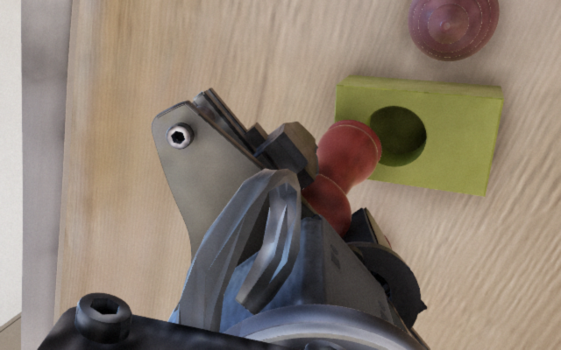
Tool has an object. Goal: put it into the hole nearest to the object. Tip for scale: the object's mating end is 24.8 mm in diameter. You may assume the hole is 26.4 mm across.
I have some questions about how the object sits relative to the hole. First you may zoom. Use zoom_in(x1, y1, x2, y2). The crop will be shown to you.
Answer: zoom_in(280, 60, 480, 260)
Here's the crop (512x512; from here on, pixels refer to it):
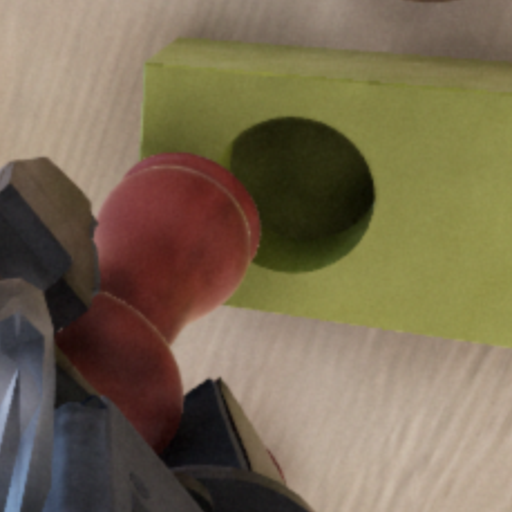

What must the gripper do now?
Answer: Tilt the object's rear end 5 degrees right and 11 degrees up in the image, pivoting on its leading end. Move the object 14.9 mm right and 2.5 mm up in the image. Then slide it straight in.
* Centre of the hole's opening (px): [290, 196]
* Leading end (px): [186, 219]
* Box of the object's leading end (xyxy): [116, 149, 261, 284]
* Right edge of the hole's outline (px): [374, 205]
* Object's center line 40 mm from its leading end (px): [95, 357]
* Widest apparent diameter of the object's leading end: 153 px
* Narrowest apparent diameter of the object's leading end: 127 px
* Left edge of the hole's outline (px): [210, 188]
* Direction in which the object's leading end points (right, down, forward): [0.43, -0.52, 0.74]
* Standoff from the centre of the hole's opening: 9.9 mm
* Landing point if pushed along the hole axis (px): [199, 201]
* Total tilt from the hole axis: 12 degrees
